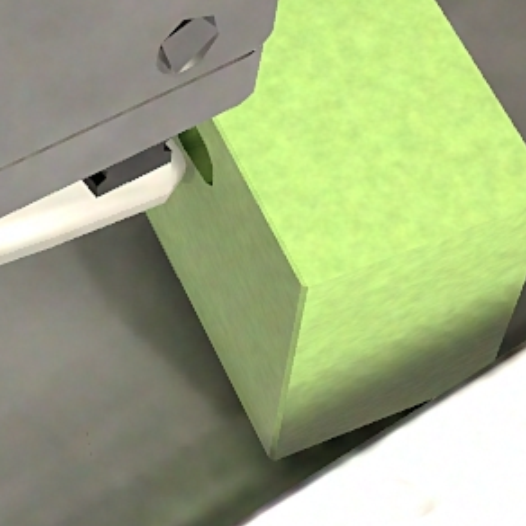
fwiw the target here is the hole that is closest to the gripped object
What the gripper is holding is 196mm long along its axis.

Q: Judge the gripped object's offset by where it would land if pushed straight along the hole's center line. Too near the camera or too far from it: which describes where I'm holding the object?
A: Too far from it.
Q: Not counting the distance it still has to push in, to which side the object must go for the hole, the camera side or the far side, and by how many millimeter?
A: To the camera side, 1.8 mm.
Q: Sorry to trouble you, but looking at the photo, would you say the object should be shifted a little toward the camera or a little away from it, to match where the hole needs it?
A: toward
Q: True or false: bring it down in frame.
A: False
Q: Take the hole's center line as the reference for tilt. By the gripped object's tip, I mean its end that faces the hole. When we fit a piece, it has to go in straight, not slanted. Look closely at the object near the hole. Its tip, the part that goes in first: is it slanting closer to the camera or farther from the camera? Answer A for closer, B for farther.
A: B
